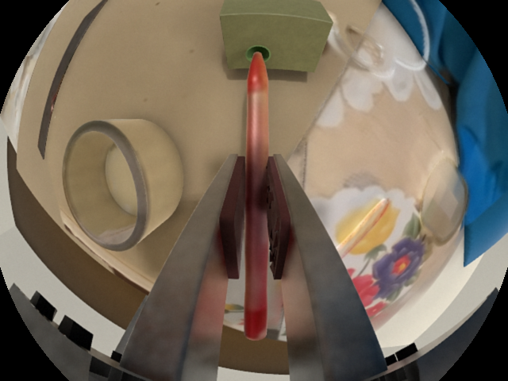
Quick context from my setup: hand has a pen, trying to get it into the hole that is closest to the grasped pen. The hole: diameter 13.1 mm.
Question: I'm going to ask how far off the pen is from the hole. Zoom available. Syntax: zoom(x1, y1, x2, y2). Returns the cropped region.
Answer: zoom(160, 0, 290, 130)
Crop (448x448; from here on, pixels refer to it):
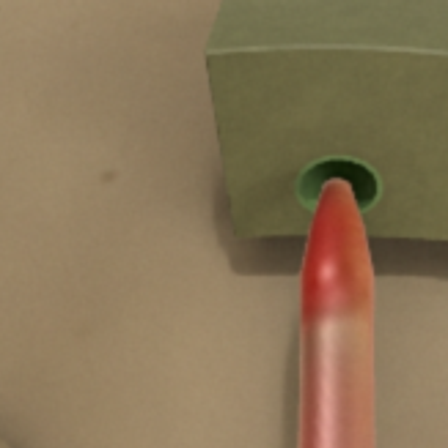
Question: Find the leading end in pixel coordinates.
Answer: [336, 187]
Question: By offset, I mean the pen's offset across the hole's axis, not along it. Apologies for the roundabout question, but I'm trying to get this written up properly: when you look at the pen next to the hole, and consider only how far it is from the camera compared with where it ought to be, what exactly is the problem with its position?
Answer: It's too close to the camera
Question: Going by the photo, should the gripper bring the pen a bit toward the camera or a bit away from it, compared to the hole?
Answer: A bit away from the camera, 6 mm.
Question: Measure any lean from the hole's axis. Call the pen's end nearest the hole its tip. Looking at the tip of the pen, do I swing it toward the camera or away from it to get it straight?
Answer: Away
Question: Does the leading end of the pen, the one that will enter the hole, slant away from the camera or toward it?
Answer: toward
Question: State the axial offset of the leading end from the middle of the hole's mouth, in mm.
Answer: 8 mm
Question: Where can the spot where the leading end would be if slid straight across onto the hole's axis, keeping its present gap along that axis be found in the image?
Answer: [338, 215]
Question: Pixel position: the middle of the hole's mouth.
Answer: [338, 188]
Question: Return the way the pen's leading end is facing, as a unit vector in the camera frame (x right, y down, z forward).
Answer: [0.01, -1.00, 0.02]
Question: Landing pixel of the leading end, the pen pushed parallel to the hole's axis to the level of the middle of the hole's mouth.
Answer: [336, 160]
